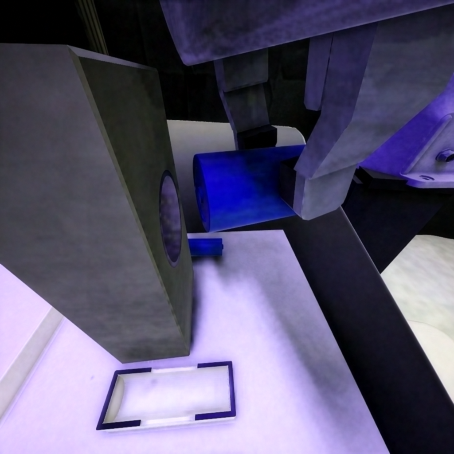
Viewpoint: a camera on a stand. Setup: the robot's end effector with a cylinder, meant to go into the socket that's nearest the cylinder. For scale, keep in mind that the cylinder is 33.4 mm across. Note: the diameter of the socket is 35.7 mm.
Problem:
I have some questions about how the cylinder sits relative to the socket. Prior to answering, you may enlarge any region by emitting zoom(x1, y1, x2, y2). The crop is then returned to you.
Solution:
zoom(70, 50, 340, 320)
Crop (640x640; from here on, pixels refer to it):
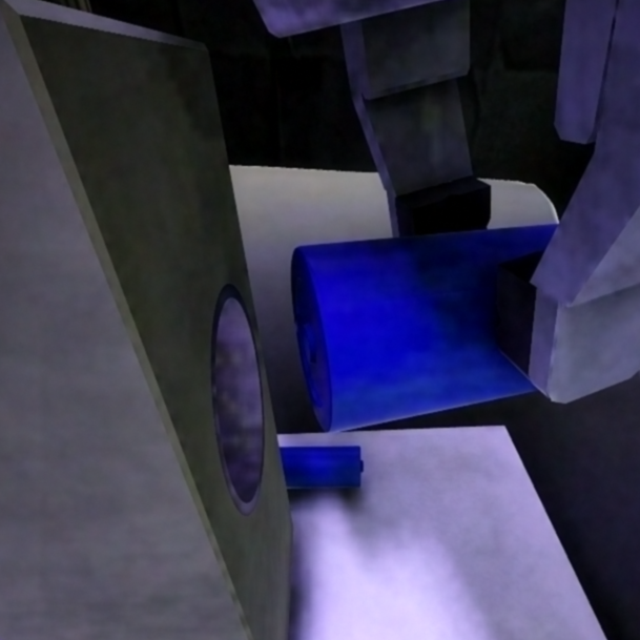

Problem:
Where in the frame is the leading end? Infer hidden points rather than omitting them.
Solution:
(306, 345)

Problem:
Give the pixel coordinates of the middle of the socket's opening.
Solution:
(244, 402)

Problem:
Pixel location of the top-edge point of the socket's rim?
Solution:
(235, 298)

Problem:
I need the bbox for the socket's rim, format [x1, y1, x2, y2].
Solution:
[215, 297, 262, 502]

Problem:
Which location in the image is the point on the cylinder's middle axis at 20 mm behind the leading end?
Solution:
(407, 330)

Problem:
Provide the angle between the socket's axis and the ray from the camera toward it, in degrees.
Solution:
78

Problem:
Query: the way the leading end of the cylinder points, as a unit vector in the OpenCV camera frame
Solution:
[-0.95, 0.19, -0.25]

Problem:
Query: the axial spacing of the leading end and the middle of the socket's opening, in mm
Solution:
11.6

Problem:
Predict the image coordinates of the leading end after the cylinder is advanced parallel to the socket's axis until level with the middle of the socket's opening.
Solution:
(241, 348)

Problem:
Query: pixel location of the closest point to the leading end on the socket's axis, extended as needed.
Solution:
(309, 398)

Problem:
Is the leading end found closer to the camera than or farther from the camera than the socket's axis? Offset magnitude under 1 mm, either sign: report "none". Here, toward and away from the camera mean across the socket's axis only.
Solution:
Farther

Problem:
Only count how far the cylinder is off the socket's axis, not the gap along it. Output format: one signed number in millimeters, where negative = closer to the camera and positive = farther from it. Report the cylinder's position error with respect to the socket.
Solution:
1.9

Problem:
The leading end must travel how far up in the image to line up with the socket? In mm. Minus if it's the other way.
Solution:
-9.6

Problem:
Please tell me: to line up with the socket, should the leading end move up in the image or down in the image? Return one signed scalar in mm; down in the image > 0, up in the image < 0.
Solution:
9.6

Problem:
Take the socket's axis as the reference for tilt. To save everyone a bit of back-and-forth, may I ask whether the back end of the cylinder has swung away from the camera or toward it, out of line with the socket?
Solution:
Away

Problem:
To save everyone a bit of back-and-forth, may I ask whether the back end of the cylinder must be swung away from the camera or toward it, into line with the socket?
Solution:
Toward
